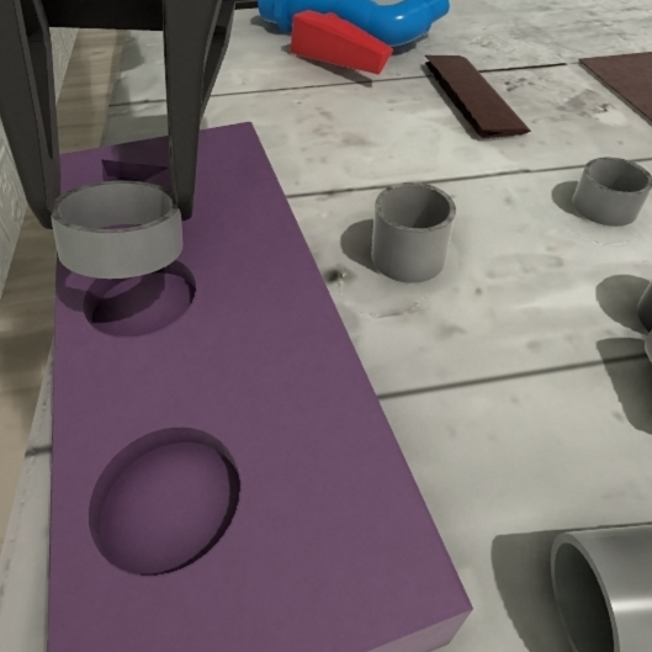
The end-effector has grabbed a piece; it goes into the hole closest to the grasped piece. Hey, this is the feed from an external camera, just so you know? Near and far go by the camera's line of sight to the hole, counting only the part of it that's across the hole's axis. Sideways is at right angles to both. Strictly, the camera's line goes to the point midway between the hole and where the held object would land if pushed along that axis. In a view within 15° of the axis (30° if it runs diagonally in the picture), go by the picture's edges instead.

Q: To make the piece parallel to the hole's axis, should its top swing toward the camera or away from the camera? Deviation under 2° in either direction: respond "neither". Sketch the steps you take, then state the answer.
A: If it were straight, the piece would be seen about 51° from end-on
It's seen about 61° from end-on
Its top leans 61 - 51 = 10° away from the camera, so its leading end points toward the camera
Answer: toward

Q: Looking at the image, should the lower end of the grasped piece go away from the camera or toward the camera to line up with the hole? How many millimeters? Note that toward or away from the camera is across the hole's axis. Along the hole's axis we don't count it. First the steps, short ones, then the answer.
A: Leading end at [122, 247], hole at [140, 293]
Gap along the axis ≈ 16.1 mm
Pushed straight in, it lands at [139, 293]
Its miss has a component of 0.0 px toward the camera
Scale that way ≈ 2.73 px/mm
Offset = 0.0 / 2.73 = 0.0 mm
Answer: 0.0 mm

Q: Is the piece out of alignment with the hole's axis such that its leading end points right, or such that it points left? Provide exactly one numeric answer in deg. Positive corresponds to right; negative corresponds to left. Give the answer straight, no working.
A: -11

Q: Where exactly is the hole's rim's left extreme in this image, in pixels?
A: [83, 312]

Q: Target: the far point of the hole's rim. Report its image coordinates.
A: [127, 259]

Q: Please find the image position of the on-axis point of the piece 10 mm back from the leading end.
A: [117, 208]

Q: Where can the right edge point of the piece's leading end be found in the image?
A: [181, 238]

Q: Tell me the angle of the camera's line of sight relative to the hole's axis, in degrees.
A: 46

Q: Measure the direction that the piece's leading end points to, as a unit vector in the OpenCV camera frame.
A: [-0.09, 0.84, 0.53]

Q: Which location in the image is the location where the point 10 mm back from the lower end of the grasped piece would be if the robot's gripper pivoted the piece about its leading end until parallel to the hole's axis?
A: [110, 213]
